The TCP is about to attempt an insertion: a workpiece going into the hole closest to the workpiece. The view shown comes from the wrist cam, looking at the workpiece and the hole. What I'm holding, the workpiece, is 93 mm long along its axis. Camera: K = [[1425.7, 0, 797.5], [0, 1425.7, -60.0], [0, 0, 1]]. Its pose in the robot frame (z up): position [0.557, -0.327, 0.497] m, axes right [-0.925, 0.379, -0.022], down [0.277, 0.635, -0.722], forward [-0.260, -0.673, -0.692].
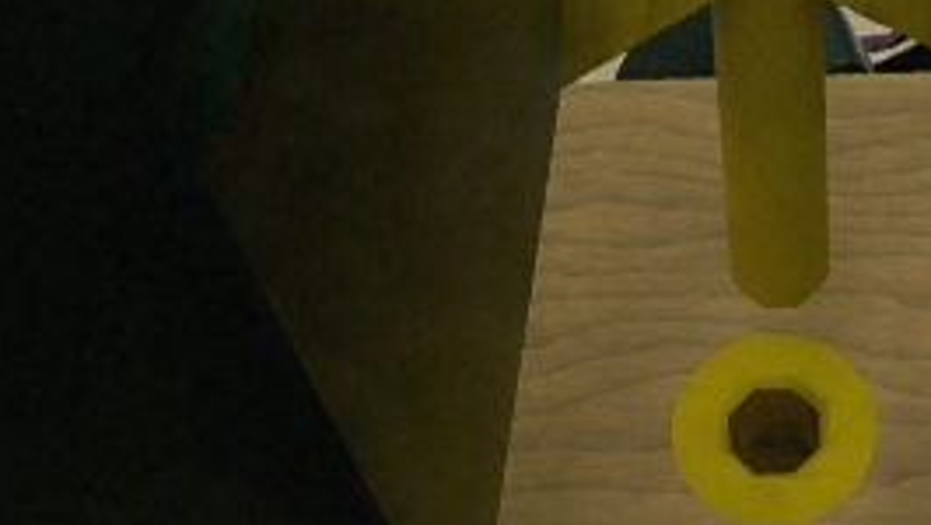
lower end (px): x=781, y=283
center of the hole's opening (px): x=773, y=426
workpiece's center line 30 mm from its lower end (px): x=769, y=40
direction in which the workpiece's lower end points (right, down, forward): [0.03, 0.87, 0.50]
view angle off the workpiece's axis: 47°
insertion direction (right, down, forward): [0.02, 0.72, 0.69]
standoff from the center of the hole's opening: 30 mm
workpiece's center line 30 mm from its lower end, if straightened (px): x=770, y=94
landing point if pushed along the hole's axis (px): x=788, y=423

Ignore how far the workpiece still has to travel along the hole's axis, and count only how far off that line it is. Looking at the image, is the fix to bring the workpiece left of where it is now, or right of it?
The fix is to bring it left.

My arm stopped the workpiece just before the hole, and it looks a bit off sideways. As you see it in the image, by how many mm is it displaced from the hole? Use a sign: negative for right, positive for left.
-2 mm

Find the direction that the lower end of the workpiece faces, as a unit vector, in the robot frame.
[0.08, 0.23, -0.97]

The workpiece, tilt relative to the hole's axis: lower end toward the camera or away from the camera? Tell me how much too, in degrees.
toward, 14°

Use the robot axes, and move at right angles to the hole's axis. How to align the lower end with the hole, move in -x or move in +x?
+x

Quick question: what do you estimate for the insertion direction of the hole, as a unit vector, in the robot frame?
[0.00, 0.00, -1.00]

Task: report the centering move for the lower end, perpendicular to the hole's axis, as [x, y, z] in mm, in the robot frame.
[1.7, -0.4, 0.0]
